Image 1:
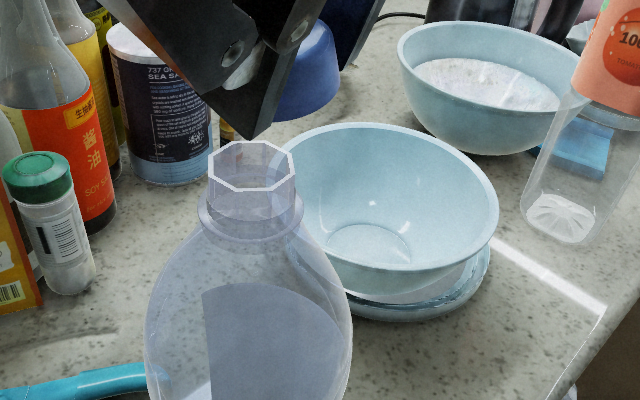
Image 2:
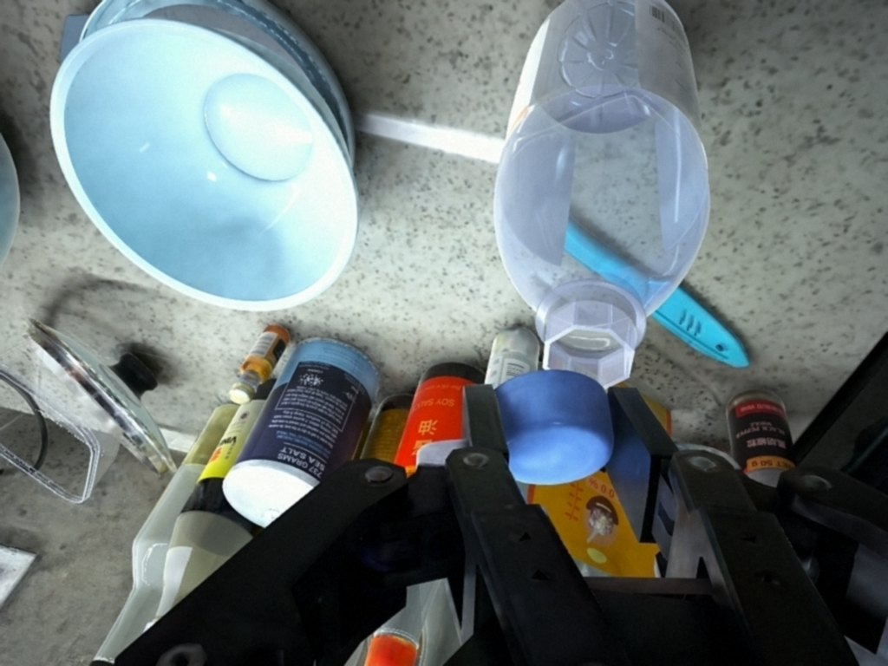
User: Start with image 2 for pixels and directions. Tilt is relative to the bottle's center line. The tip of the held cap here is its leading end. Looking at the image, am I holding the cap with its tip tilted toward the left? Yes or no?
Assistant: Yes
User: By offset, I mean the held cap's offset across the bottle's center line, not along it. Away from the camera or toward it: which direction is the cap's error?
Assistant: Toward the camera.
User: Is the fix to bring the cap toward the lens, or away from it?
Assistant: Away from the lens, 3 mm.
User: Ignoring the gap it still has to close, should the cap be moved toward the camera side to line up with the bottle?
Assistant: No
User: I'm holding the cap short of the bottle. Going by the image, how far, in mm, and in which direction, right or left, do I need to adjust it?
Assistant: 10 mm, right
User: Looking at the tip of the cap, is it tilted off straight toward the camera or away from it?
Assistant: Toward
